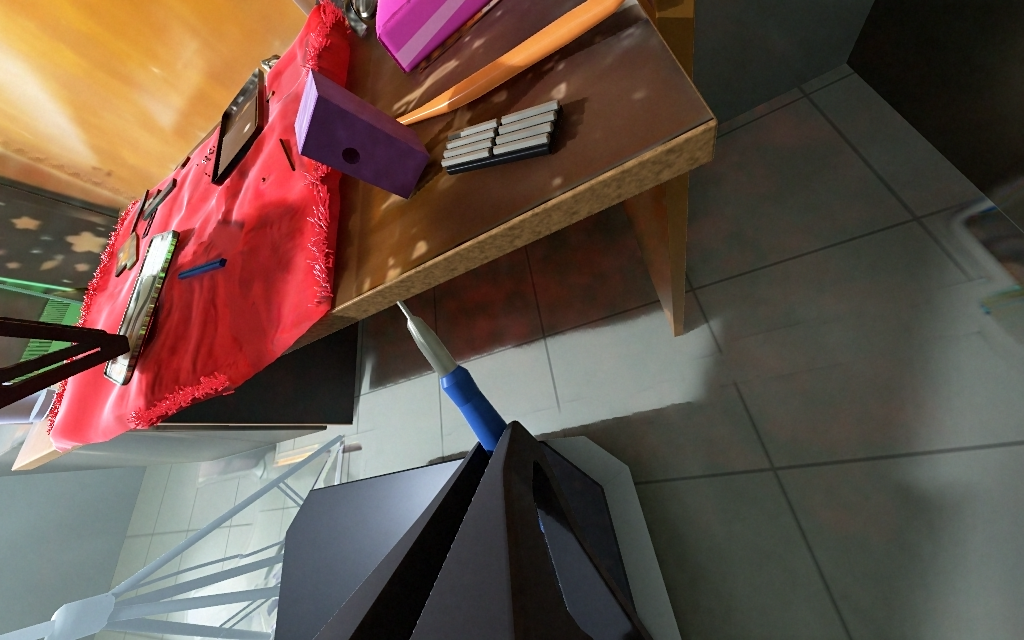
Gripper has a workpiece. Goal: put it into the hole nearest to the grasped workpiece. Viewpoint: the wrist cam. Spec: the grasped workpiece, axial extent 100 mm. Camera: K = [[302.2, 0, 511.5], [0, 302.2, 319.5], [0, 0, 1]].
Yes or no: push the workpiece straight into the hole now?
No. Swing the workpiece's rear end 17° to the left and 34° nearer to the camera, pivoting on its leading end. Then guide it straight in.
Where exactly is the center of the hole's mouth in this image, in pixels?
(351, 156)
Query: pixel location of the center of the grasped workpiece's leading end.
(398, 300)
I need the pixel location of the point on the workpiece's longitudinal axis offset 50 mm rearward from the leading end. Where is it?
(490, 426)
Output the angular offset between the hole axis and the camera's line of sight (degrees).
25°
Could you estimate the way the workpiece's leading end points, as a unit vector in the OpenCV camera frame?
[-0.55, -0.82, -0.13]
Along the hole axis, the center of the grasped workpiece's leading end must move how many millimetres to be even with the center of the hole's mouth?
93.7 mm
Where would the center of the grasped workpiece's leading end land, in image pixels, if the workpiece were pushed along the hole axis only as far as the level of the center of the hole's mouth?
(350, 155)
